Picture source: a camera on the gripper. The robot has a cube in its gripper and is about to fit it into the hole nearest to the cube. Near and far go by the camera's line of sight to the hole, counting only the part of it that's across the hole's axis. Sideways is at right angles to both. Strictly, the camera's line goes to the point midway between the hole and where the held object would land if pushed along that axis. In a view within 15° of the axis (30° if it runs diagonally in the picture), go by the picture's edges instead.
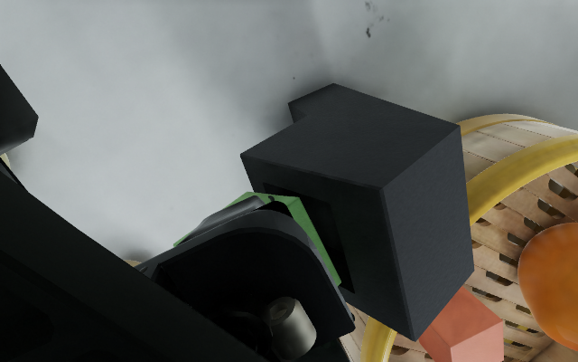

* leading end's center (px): (292, 233)
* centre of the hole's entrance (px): (306, 235)
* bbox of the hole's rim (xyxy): [260, 181, 356, 295]
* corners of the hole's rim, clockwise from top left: (260, 181), (329, 203), (356, 295), (290, 258)
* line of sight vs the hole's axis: 64 degrees
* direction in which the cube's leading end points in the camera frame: [0.70, -0.54, 0.46]
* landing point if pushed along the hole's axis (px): (300, 227)

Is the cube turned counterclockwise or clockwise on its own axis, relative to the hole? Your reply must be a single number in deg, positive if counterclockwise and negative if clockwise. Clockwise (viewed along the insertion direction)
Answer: 10

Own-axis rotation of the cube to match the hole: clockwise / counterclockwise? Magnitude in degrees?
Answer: clockwise, 10 degrees

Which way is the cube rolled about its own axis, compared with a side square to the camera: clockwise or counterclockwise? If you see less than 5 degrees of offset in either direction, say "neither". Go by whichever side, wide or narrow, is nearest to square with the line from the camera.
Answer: clockwise

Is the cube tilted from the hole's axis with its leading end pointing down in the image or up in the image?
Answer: up
